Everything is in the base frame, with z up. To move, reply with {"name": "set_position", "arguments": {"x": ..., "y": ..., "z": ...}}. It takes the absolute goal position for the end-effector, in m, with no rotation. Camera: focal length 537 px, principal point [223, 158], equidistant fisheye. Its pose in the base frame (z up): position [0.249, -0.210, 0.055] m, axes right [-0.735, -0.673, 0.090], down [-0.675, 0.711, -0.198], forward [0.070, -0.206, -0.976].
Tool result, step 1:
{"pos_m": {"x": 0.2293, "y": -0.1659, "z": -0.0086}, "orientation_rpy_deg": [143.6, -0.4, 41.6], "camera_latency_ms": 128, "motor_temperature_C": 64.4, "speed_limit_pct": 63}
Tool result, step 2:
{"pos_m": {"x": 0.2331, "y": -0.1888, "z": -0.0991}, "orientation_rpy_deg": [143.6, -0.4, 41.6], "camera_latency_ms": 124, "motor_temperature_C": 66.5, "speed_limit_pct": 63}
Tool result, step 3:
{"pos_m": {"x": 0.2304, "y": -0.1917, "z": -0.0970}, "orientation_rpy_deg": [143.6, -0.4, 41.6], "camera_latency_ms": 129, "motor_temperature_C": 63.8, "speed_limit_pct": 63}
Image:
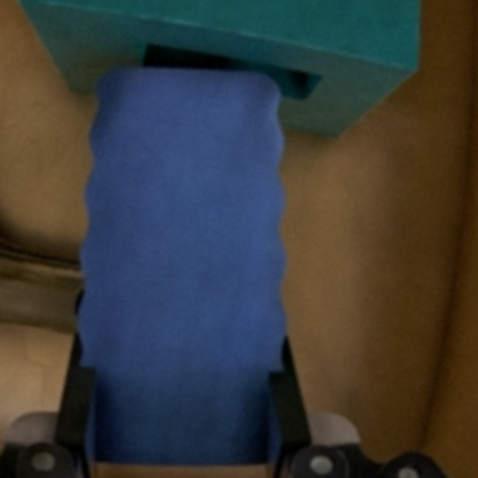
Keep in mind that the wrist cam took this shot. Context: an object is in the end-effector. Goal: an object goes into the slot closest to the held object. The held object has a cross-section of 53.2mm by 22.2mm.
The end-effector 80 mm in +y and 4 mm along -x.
{"name": "set_position", "arguments": {"x": 0.2264, "y": -0.1117, "z": -0.0970}}
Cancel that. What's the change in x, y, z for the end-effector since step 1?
{"x": 0.0011, "y": -0.0258, "z": -0.0884}
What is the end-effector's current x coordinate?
0.2304
